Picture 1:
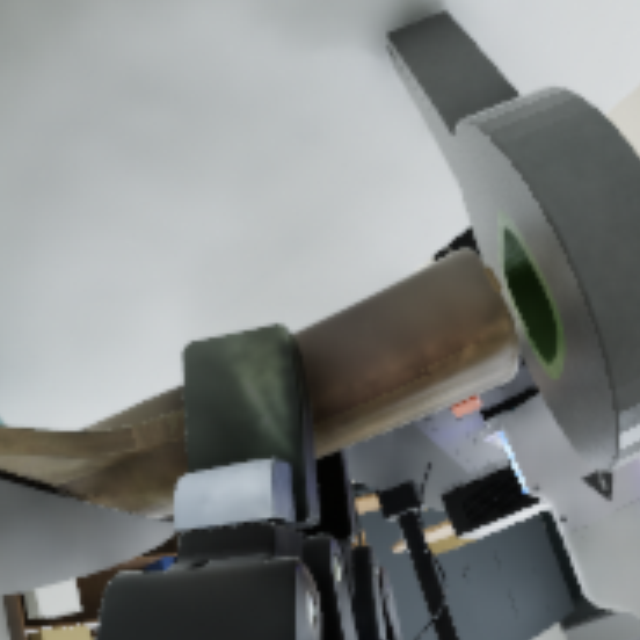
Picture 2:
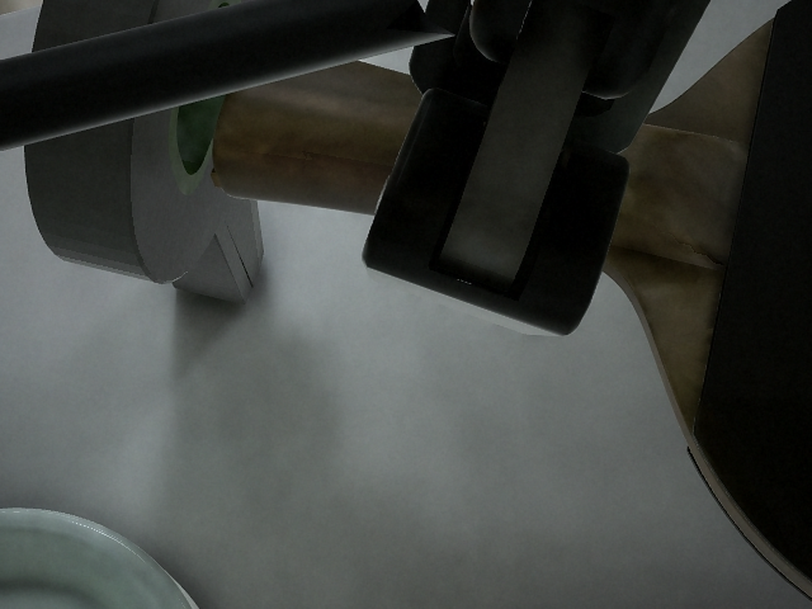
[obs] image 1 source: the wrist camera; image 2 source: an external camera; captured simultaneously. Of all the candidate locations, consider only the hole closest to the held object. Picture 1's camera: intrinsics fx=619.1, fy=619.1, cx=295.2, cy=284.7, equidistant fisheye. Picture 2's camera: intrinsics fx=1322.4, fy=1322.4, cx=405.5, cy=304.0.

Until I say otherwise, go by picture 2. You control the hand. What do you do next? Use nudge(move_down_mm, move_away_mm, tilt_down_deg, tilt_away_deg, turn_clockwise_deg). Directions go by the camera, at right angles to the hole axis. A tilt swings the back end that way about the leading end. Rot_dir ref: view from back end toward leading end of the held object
nudge(-3.3, 4.1, 1, 2, 0)
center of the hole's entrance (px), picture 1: [528, 298]
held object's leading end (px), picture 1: [496, 312]
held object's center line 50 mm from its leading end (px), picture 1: [282, 407]
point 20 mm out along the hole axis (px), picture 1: [446, 334]
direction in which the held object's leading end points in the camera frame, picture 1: [0.91, -0.41, -0.10]
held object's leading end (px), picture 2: [239, 112]
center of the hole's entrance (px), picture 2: [208, 89]
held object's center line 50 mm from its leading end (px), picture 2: [476, 161]
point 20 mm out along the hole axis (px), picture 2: [300, 109]
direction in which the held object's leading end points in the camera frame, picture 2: [-0.96, -0.22, 0.16]
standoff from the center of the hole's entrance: 8.5 mm
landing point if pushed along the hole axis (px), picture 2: [199, 103]
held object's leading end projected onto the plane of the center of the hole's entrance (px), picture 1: [532, 296]
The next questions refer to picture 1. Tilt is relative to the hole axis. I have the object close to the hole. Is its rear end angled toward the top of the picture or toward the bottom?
Bottom
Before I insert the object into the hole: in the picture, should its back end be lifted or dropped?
Lifted
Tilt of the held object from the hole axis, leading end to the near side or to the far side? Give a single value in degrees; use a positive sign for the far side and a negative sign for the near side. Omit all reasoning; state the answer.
1
